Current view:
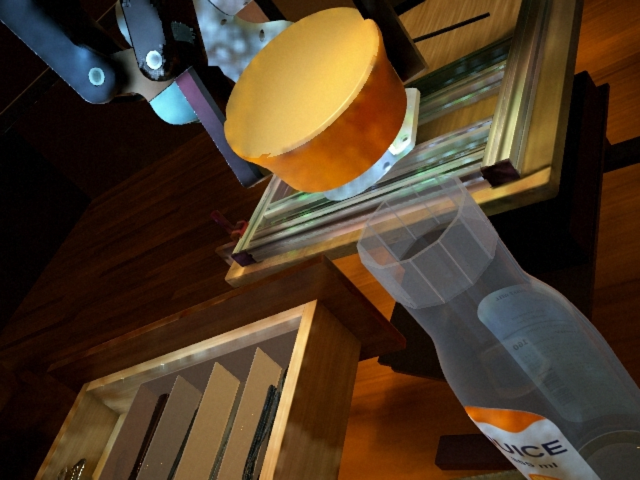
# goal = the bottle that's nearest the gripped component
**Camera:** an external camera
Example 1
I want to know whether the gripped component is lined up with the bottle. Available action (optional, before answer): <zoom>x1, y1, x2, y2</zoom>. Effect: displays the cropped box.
<zoom>170, 0, 550, 380</zoom>
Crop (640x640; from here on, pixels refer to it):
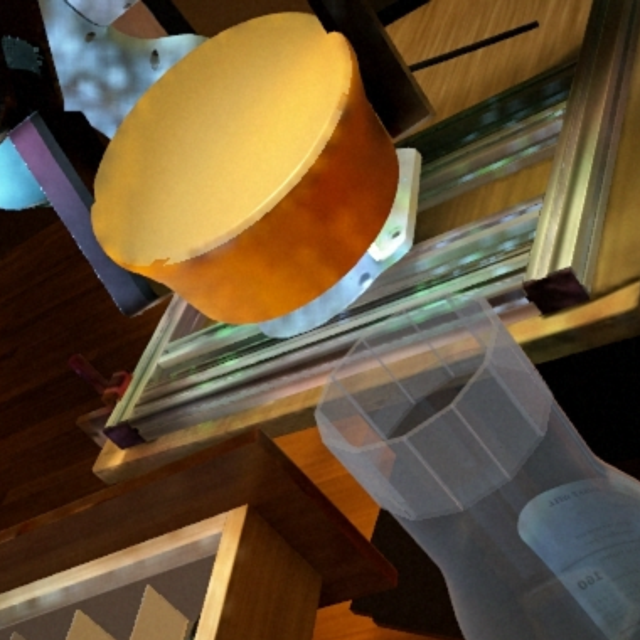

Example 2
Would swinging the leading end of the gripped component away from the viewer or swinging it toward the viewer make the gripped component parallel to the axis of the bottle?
Toward

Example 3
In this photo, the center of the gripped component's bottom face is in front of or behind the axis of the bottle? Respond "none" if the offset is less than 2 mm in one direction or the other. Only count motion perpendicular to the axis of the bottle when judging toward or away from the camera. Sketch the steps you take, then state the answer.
Leading end at [286, 218], bottle at [403, 368]
Gap along the axis ≈ 37.1 mm
Pushed straight on, it lands at [399, 359]
Its miss has a component of 9.3 px away from the viewer
Scale that way ≈ 2.69 px/mm
Offset = 9.3 / 2.69 = 3.5 mm
Final answer: Behind

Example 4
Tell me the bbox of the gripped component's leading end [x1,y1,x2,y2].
[184, 118, 400, 326]

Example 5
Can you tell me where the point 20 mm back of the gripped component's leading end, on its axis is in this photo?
[221, 145]

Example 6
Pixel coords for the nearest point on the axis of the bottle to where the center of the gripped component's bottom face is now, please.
[289, 225]

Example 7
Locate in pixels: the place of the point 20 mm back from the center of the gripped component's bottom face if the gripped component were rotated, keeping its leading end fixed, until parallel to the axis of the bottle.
[217, 132]
